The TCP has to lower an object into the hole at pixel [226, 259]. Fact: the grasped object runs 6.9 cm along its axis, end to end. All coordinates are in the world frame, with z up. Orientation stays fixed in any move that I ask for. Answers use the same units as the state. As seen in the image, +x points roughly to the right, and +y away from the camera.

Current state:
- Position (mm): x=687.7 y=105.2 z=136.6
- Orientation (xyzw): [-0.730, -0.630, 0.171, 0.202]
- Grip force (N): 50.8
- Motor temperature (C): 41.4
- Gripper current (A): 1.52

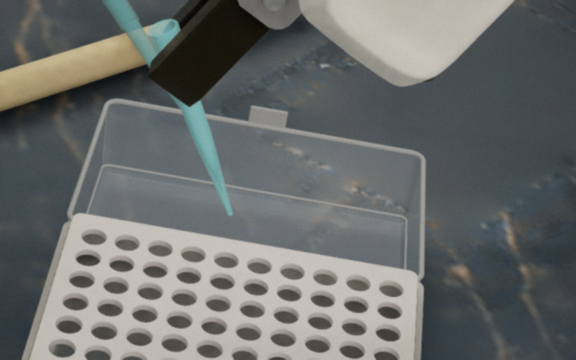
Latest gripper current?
1.52 A
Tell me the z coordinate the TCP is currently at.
136.6 mm
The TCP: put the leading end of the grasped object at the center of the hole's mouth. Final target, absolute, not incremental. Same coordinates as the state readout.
x=688.0 y=99.1 z=123.2
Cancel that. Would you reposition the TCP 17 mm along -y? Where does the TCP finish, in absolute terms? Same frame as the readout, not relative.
x=687.7 y=88.2 z=136.6
